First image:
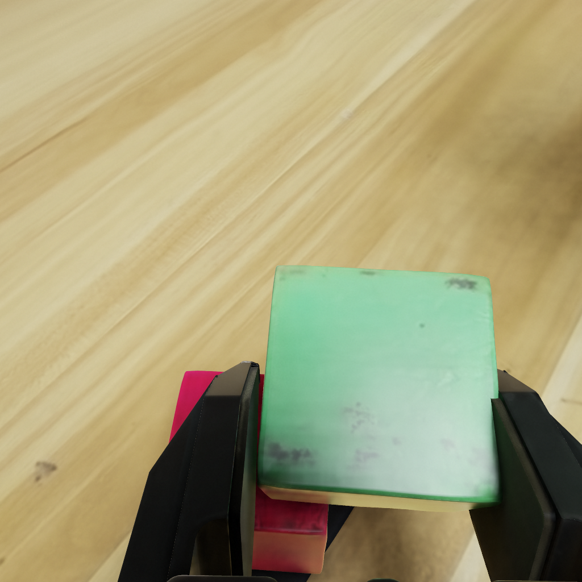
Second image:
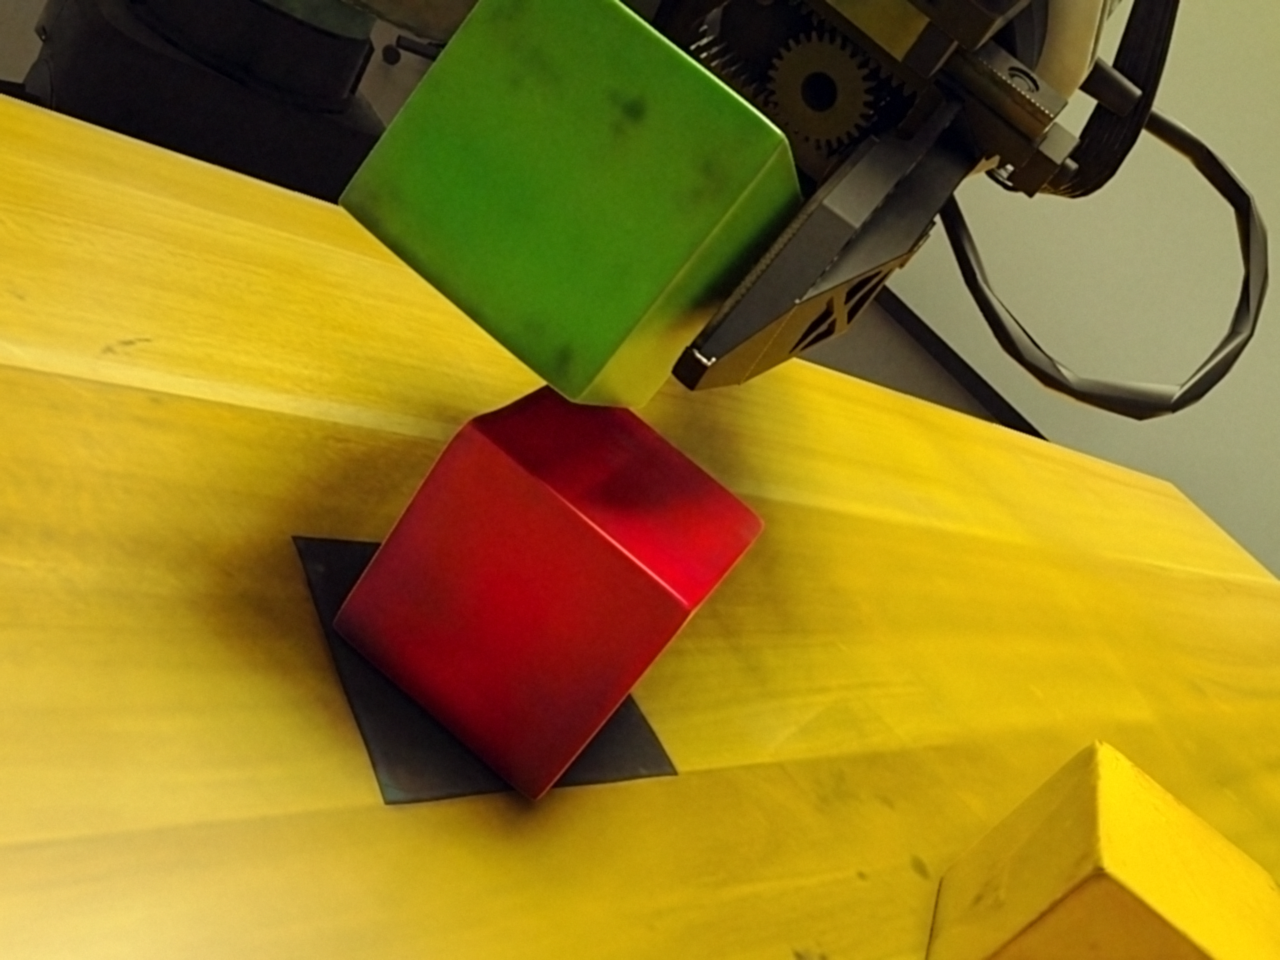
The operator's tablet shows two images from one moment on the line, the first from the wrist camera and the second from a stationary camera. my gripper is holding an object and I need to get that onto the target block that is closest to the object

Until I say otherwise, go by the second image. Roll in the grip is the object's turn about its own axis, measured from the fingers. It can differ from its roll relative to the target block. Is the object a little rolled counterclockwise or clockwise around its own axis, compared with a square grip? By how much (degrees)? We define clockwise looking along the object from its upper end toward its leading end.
2.7° clockwise
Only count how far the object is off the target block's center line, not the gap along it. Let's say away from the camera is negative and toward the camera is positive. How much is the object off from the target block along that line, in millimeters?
-1 mm
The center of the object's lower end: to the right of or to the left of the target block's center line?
left
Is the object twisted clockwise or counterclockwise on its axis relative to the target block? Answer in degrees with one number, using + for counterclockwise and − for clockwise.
-0.8
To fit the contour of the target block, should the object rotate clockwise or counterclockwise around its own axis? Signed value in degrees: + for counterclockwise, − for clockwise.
0.8
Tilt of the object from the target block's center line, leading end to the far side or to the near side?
near side
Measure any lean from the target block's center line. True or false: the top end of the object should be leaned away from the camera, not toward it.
False
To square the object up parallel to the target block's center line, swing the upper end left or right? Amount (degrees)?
4.1° left
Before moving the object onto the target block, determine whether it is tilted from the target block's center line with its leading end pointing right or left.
left
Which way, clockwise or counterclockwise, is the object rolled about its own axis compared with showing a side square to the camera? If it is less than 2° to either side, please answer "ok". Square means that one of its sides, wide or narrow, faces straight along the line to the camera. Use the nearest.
clockwise
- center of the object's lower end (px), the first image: (361, 415)
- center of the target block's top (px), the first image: (248, 443)
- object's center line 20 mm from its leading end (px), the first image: (370, 396)
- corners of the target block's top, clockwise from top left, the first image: (182, 367), (331, 376), (328, 534), (150, 522)
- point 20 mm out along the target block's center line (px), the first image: (243, 404)
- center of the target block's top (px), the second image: (631, 472)
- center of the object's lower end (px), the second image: (504, 318)
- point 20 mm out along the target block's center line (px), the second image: (711, 364)
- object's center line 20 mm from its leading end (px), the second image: (592, 201)
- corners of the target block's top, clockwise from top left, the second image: (459, 414), (583, 365), (772, 520), (695, 613)
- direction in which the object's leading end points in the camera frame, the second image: [-0.62, 0.76, 0.17]
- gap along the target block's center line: 8 mm
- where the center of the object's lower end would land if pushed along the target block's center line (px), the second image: (476, 363)
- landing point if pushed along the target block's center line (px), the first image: (358, 430)
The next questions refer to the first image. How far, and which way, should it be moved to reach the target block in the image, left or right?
26 mm left
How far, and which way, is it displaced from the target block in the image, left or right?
26 mm right
